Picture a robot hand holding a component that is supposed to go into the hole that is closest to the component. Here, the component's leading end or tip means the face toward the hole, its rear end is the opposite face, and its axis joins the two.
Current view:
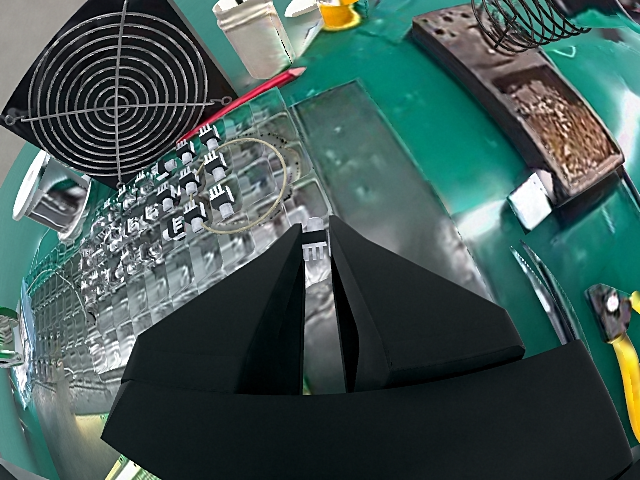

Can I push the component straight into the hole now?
Yes. It's lined up and straight, so guide it straight in.
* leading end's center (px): (319, 244)
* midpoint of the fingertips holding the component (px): (315, 234)
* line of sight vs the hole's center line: 19.5°
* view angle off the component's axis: 21.2°
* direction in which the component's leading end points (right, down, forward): [0.24, 0.29, 0.93]
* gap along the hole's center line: 11 mm
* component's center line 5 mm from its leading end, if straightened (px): (316, 241)
